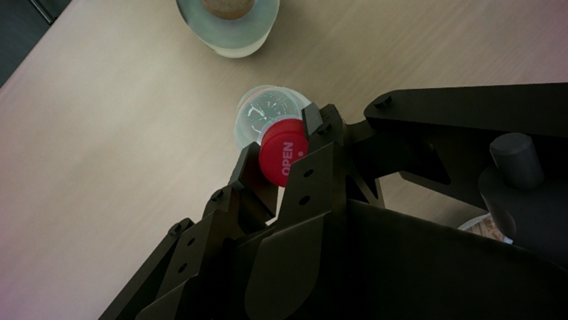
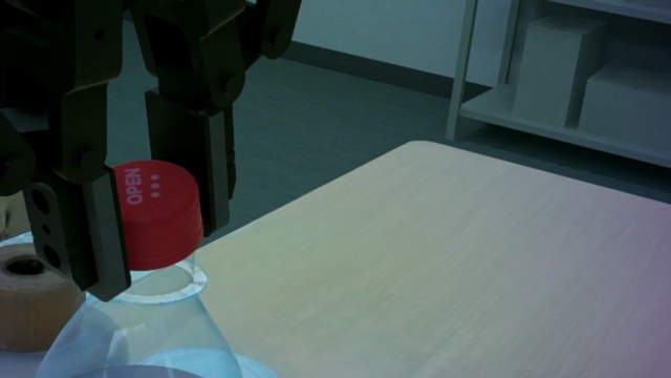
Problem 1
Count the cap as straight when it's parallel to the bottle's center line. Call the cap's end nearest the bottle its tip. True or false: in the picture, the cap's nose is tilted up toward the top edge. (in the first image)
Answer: True

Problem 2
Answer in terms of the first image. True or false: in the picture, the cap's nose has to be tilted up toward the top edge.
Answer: False

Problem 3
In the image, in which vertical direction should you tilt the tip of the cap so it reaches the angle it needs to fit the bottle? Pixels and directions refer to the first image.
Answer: Down

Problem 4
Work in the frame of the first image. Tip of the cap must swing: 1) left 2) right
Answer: 1

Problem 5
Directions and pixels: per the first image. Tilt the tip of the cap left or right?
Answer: Left

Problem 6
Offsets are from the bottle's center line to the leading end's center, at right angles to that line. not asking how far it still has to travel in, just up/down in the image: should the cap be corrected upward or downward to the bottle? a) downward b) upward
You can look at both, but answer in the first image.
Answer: a
